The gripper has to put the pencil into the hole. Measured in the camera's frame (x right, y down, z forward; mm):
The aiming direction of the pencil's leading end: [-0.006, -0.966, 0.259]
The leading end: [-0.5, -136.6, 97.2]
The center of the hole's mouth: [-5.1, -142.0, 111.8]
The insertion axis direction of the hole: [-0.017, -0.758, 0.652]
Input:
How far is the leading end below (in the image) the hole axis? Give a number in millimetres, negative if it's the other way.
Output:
-7.6

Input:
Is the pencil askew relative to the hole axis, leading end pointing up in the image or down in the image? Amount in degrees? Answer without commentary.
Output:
25.7° up

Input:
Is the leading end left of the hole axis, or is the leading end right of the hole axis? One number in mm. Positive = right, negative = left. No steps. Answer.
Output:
4.3
